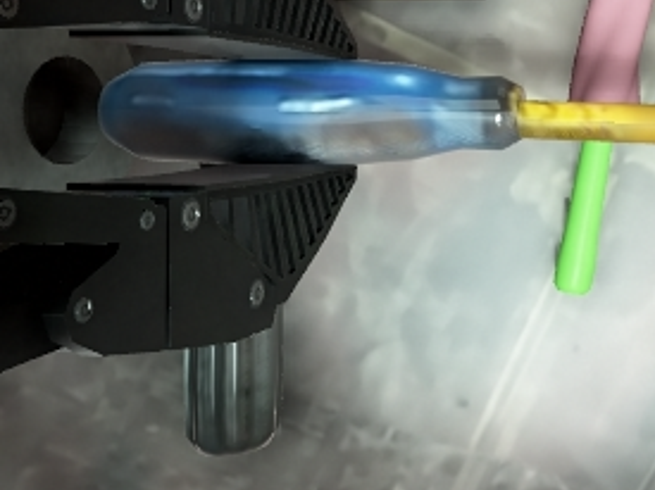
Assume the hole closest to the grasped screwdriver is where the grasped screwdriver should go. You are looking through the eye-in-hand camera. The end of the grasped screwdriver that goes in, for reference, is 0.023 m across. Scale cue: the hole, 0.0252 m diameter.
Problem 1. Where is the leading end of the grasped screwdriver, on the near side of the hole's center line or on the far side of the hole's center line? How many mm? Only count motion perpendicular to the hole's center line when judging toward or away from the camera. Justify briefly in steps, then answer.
Leading end at (115, 110), hole at (67, 110)
Gap along the axis ≈ 8.8 mm
Pushed straight in, it lands at (81, 110)
Its miss has a component of 14.0 px to the far side
Scale that way ≈ 3.22 px/mm
Offset = 14.0 / 3.22 = 4.3 mm
So: 4.3 mm to the far side
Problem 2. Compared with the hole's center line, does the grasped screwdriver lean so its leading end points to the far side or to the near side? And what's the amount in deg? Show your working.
If it were straight, the grasped screwdriver would be seen about 52° from end-on
It's seen about 55° from end-on
Its tail end leans 55 - 52 = 3° to the far side, so its leading end points to the near side
So: 3° to the near side
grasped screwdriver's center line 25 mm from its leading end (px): (216, 112)
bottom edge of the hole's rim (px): (66, 165)
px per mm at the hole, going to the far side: 3.3
